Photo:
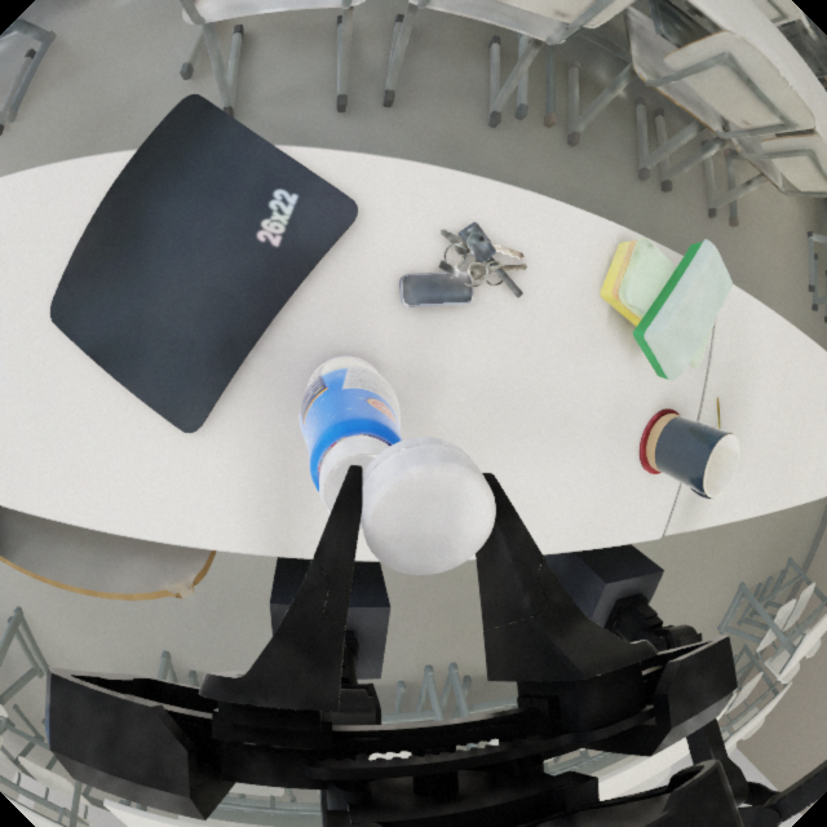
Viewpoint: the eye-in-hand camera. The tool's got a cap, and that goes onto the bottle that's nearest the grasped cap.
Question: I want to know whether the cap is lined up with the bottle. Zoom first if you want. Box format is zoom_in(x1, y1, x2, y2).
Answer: zoom_in(260, 300, 580, 620)
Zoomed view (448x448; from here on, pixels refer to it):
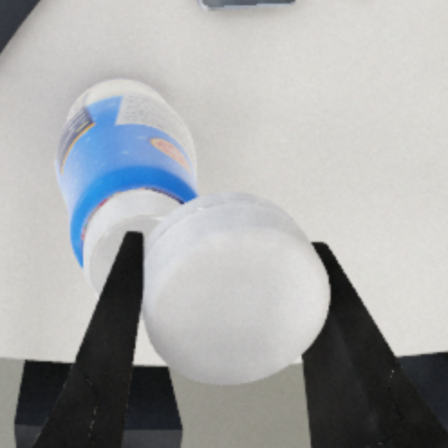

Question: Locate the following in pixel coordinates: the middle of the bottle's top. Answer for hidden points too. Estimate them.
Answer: x=146, y=268

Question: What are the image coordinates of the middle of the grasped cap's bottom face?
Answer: x=223, y=269

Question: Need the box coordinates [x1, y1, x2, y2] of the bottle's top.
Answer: [86, 212, 205, 320]

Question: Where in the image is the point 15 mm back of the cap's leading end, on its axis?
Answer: x=236, y=303

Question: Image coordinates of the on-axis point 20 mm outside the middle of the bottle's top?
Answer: x=153, y=303

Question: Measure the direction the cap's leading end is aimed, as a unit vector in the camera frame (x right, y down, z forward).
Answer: [-0.18, -0.30, 0.94]

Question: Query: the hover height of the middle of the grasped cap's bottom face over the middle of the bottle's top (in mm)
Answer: 20.0 mm

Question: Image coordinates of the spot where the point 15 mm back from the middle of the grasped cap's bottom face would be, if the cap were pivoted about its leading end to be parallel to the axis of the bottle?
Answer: x=238, y=298

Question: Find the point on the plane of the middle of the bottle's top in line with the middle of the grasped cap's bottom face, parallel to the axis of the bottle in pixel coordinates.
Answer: x=207, y=239

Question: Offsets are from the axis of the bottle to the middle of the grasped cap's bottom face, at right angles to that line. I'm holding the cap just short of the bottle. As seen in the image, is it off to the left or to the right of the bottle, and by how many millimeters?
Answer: To the right, 18.3 mm

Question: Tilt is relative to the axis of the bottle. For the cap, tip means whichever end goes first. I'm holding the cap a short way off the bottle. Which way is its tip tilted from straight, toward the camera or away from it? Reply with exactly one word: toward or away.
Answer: toward

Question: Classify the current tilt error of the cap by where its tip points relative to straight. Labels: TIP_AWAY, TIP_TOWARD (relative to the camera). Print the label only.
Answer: TIP_TOWARD

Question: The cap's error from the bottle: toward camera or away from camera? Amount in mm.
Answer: Toward camera, 2.4 mm.
